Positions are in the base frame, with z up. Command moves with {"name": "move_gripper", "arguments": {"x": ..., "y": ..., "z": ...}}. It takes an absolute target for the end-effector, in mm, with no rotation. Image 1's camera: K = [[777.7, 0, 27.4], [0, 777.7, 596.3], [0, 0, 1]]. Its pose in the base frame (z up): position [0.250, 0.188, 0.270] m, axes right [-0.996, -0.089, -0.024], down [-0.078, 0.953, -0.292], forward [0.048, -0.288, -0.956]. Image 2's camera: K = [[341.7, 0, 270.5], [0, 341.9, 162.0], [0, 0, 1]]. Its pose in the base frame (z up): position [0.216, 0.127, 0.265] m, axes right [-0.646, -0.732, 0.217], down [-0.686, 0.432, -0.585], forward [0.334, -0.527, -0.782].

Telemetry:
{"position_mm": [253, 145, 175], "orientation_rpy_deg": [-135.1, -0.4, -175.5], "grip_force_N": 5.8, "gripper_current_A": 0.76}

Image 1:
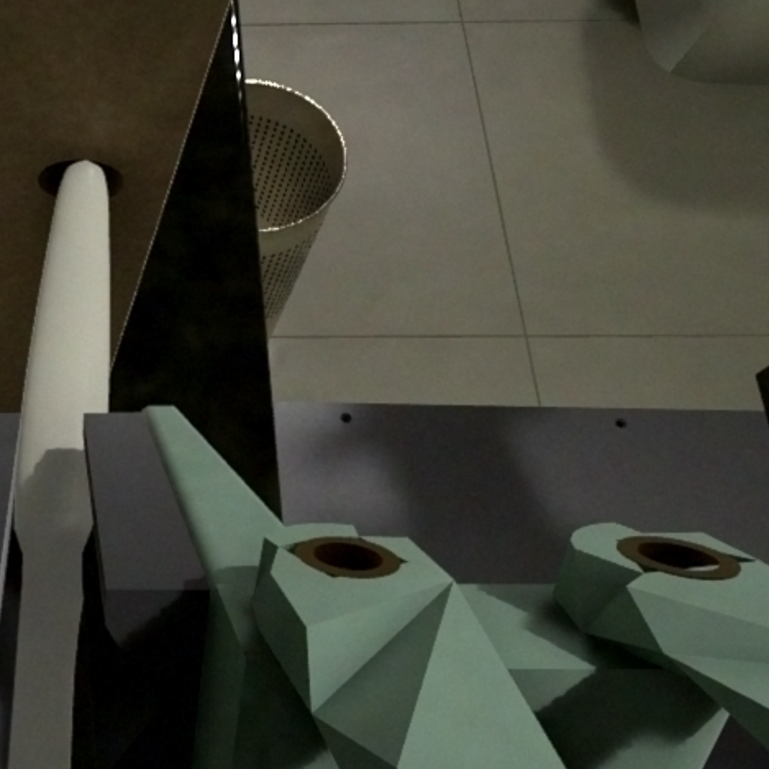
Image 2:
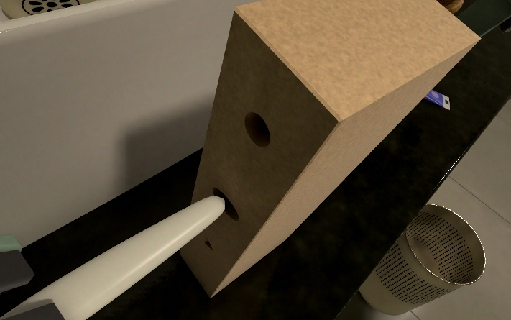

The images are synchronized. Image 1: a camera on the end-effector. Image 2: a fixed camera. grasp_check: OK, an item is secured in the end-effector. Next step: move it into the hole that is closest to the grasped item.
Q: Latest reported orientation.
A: [-135.1, -0.4, -175.5]
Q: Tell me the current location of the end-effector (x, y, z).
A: [253, 145, 175]
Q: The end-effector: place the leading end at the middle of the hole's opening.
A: {"name": "move_gripper", "arguments": {"x": 254, "y": 143, "z": 169}}
